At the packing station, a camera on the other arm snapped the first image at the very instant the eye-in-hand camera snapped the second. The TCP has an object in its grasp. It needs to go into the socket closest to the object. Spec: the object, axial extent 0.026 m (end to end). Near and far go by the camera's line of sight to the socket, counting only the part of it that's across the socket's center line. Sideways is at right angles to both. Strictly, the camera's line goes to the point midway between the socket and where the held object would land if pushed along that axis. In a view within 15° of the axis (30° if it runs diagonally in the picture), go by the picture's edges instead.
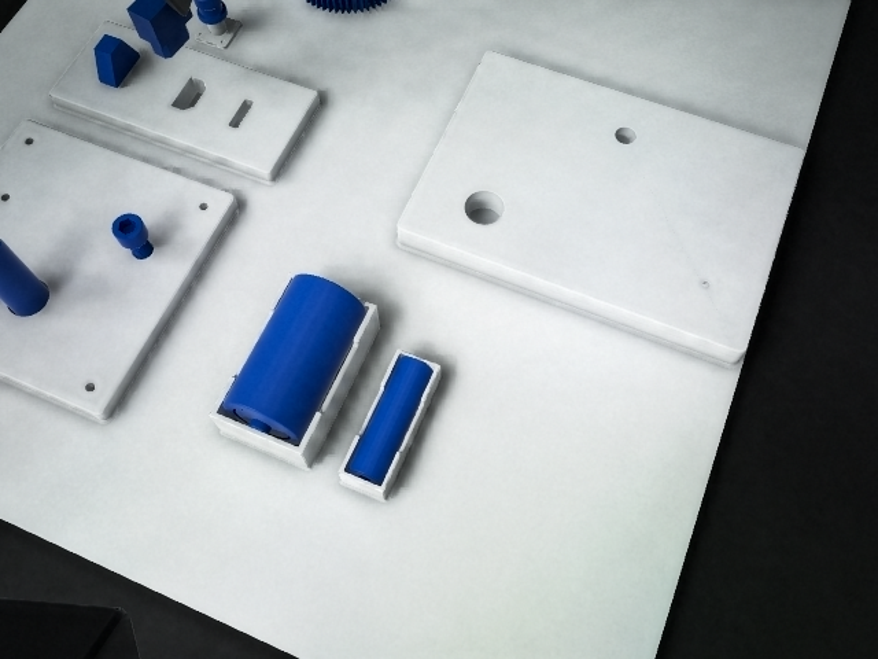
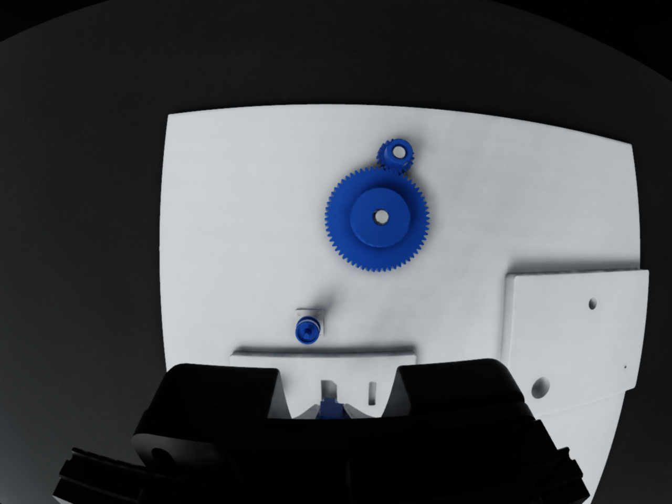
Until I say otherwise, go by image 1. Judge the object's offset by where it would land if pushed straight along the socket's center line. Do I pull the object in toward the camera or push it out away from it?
Pull it in toward the camera, 2 mm.
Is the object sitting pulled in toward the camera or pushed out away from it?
Pushed out away from the camera, 2 mm.
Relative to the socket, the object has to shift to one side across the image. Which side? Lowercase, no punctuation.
left
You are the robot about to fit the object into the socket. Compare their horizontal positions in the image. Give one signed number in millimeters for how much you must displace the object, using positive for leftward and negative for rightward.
+2 mm
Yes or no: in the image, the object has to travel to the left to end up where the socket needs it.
Yes
